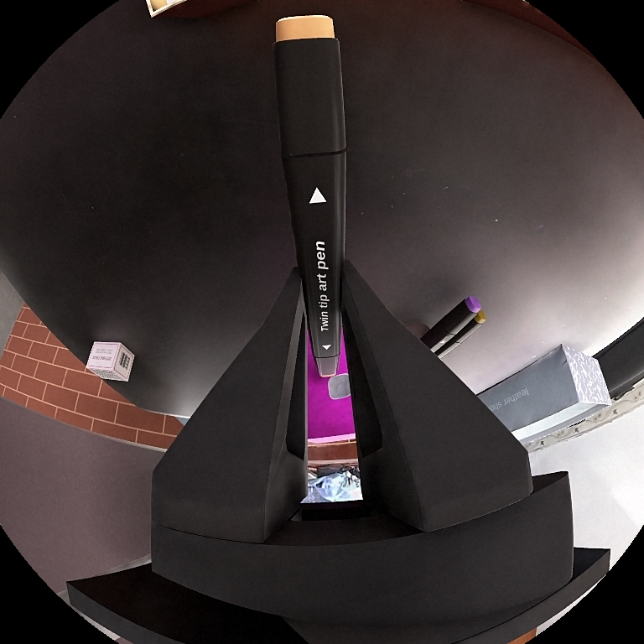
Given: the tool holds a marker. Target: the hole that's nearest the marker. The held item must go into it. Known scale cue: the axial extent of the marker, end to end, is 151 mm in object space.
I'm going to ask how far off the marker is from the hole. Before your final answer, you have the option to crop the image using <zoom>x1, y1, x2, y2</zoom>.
<zoom>270, 300, 400, 430</zoom>
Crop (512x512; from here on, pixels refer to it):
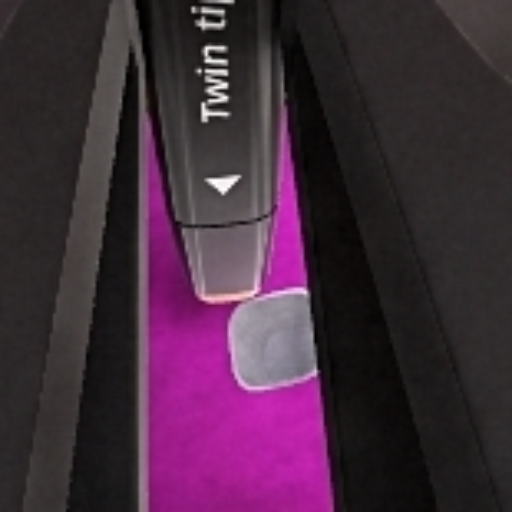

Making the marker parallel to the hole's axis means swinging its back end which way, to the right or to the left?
Left

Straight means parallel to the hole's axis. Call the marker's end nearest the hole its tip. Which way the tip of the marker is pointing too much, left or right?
It points too much to the left.

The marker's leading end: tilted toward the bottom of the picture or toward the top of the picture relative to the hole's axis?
Down

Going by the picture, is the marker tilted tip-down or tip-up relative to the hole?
tip-down

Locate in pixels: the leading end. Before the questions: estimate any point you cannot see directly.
(225, 270)

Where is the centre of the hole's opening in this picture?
(276, 339)

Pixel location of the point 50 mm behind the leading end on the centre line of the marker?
(213, 81)

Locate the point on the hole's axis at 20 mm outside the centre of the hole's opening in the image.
(233, 304)

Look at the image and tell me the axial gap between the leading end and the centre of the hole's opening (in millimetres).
33.7 mm

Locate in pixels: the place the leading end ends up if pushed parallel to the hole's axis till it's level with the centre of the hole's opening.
(300, 334)

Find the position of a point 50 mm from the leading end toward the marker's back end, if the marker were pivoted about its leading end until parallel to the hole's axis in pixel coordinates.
(48, 113)
